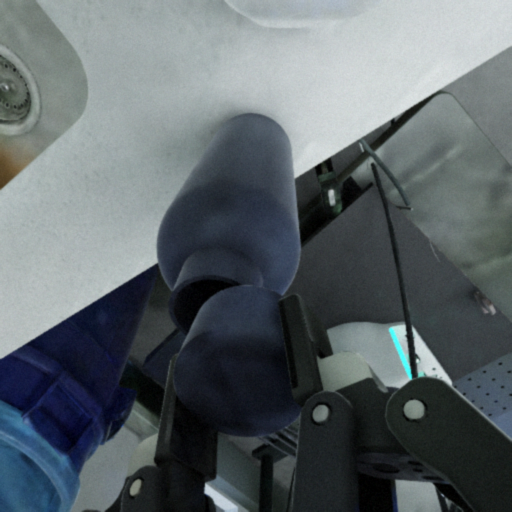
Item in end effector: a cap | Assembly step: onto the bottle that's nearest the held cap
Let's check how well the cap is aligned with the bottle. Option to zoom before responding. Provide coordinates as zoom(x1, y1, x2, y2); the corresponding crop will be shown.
zoom(110, 190, 410, 490)
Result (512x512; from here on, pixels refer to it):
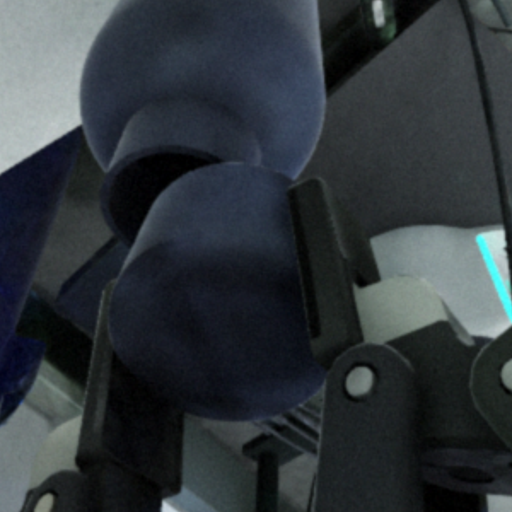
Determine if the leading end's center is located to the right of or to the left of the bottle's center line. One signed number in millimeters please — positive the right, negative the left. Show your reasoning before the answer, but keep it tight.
Leading end at x=239, y=247, bottle at x=177, y=209
Gap along the axis ≈ 9.5 mm
Pushed straight on, it lands at x=242, y=217
Its miss has a component of 65.4 px to the right
Scale that way ≈ 4.33 px/mm
Offset = 65.4 / 4.33 = 15.1 mm
Answer: 15.1
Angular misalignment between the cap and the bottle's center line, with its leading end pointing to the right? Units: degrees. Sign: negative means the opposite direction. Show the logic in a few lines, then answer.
Leading end at x=239, y=247
20 mm back along its center line: x=227, y=309
If it were straight, that would be at x=232, y=322
The difference has a component of 7.0 px to the left
At about 5.28 px/mm, that's 7.0 / 5.28 = 1.3 mm
Its rear end leans asin(1.3 / 20) = 4° that way, so its leading end points to the right
Answer: 4
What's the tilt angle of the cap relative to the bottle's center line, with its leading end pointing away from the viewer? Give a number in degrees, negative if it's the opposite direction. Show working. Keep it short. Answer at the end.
If it were straight, the cap would be seen about 45° from end-on
It's seen about 35° from end-on
Its rear end leans 45 - 35 = 10° toward the viewer, so its leading end points away from the viewer
Answer: 10
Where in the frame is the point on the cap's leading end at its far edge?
x=224, y=321
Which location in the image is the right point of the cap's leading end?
x=335, y=266
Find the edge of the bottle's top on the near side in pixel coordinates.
x=186, y=145
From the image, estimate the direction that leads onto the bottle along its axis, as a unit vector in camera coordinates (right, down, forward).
[0.06, -0.53, 0.85]
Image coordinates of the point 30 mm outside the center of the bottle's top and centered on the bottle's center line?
x=152, y=314
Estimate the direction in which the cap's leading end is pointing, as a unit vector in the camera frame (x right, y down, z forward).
[0.10, -0.38, 0.92]
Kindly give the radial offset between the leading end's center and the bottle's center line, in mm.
15.1 mm
